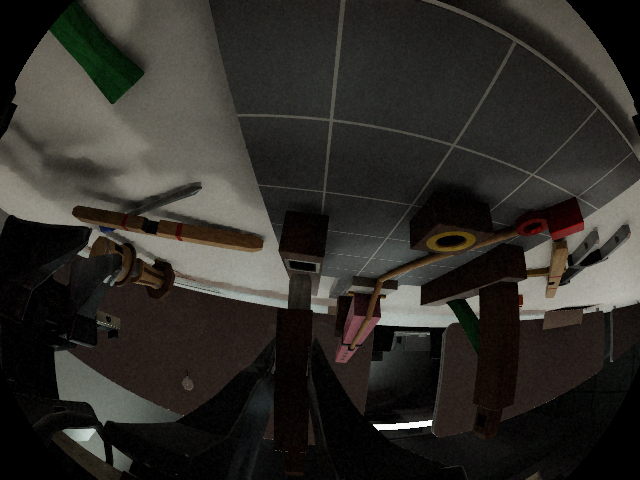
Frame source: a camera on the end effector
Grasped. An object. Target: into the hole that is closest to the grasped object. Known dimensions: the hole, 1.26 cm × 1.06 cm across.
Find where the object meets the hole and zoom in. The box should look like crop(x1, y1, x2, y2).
crop(250, 240, 400, 390)
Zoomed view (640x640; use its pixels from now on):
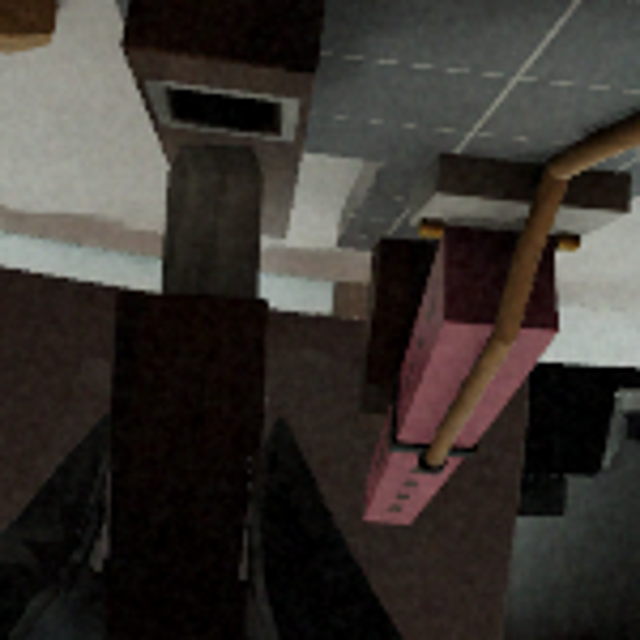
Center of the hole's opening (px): [224, 113]
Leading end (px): [219, 152]
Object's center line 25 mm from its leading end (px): [208, 380]
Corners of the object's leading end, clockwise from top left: [176, 141], [258, 145], [258, 161], [184, 158]
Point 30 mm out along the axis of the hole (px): [183, 394]
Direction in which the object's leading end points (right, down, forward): [0.04, -0.95, 0.32]
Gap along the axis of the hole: 3.3 mm
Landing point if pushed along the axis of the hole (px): [223, 123]

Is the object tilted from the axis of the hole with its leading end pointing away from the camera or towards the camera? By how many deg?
2.8 degrees towards

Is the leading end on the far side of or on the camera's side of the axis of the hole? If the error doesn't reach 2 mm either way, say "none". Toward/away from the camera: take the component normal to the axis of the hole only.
Far side

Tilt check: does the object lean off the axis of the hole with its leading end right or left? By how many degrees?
5.3 degrees left

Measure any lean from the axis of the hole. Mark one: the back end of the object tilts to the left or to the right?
right
